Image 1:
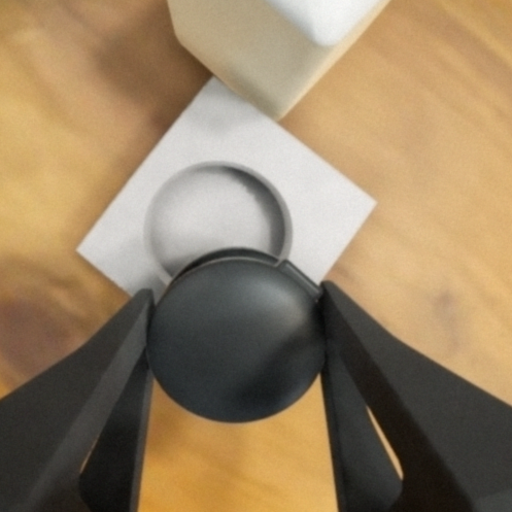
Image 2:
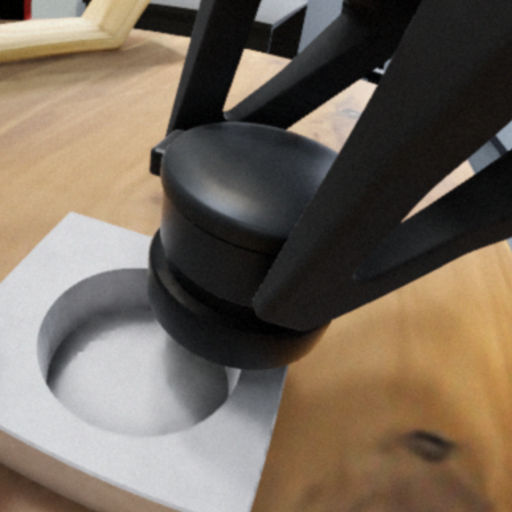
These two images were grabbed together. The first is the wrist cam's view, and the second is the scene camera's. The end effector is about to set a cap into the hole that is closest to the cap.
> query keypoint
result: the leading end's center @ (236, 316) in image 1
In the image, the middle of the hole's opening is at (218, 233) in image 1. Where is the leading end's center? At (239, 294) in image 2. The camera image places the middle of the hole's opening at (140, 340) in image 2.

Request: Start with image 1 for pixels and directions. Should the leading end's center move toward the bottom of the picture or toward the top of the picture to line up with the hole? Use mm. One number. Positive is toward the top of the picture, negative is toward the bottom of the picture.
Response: +25

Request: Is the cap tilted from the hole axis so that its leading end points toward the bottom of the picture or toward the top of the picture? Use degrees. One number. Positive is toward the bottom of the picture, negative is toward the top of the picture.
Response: 0

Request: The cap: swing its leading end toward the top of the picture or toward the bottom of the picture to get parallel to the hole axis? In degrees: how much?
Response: 0°

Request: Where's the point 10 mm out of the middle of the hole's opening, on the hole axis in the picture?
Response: (218, 235)

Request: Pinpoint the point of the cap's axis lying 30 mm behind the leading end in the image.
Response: (242, 345)

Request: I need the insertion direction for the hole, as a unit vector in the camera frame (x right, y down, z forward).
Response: [-0.04, 0.13, 0.99]

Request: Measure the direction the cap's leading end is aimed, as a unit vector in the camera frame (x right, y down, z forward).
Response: [-0.04, 0.14, 0.99]

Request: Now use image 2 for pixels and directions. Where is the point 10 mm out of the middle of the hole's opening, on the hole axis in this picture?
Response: (142, 309)

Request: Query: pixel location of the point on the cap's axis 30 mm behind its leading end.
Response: (268, 185)

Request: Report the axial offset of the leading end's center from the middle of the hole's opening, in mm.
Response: 4 mm

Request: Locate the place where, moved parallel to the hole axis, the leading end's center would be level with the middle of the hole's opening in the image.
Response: (236, 304)

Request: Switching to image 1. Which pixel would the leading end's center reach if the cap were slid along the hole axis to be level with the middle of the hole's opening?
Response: (235, 314)

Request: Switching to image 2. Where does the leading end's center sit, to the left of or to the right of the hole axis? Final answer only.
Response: right

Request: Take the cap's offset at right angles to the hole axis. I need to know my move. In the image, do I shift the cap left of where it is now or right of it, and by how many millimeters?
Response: Left of it, 20 mm
